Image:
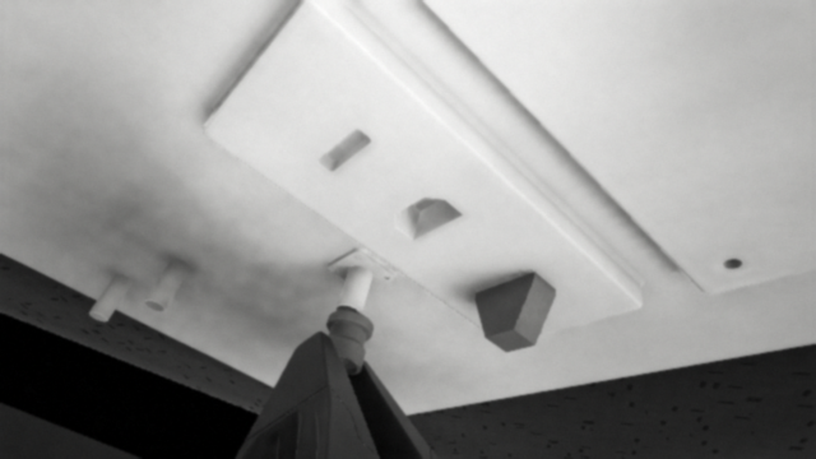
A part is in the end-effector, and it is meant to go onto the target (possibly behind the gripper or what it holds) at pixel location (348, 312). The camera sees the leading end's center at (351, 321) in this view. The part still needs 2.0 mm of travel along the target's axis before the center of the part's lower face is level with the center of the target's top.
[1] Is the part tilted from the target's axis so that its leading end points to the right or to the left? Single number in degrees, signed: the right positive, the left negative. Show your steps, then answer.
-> Leading end at (351, 321)
10 mm back along its center line: (343, 350)
If it were straight, that would be at (342, 350)
The difference has a component of 0.7 px to the right
At about 3.29 px/mm, that's 0.7 / 3.29 = 0.2 mm
Its tail end leans asin(0.2 / 10) = 1° that way, so its leading end points to the left
So: -1

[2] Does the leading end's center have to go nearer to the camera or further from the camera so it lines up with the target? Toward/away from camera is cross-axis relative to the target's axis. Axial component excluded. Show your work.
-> Leading end at (351, 321), target at (348, 312)
Gap along the axis ≈ 2.0 mm
Pushed straight on, it lands at (353, 316)
Its miss has a component of 2.7 px further from the camera
Scale that way ≈ 1.47 px/mm
Offset = 2.7 / 1.47 = 1.8 mm
So: Nearer
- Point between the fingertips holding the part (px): (337, 353)
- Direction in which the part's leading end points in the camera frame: [0.18, -0.75, 0.63]
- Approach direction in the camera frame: [0.21, -0.76, 0.62]
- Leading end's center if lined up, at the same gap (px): (346, 317)
